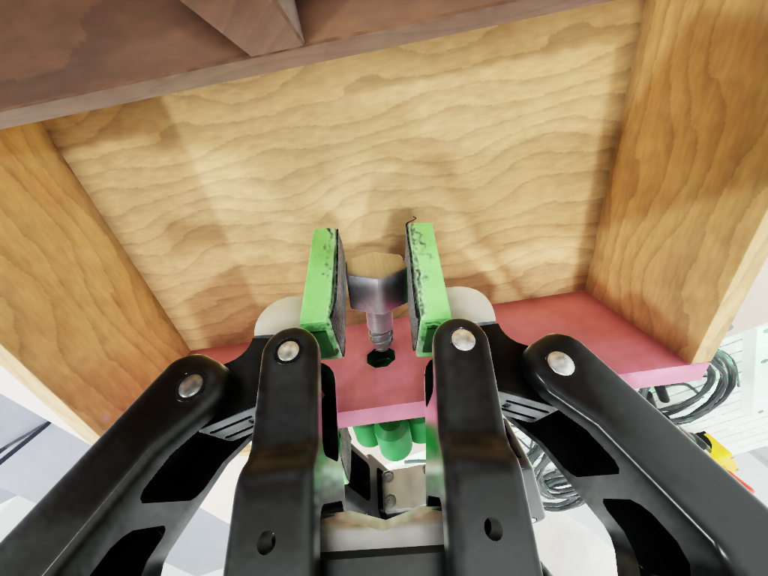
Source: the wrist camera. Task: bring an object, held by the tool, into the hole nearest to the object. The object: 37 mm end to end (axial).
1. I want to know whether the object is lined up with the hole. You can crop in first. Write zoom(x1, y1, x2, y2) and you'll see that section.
zoom(310, 270, 450, 410)
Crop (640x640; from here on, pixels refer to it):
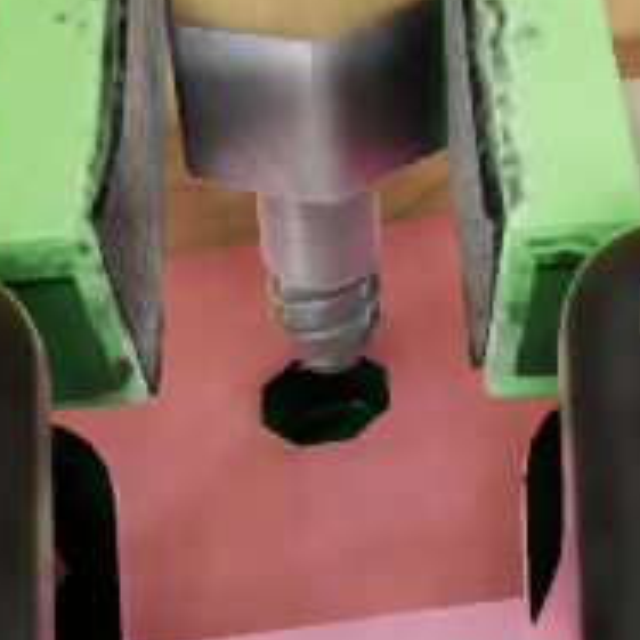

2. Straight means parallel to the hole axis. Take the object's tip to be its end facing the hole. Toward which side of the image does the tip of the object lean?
Left

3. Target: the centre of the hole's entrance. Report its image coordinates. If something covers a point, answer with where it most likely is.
(323, 389)

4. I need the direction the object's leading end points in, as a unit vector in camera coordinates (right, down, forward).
[0.06, 0.87, 0.48]

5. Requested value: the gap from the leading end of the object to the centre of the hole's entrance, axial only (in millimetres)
2

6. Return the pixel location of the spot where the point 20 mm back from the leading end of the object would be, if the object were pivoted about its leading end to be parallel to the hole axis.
(287, 164)

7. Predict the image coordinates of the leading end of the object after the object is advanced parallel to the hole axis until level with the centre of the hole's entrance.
(334, 376)
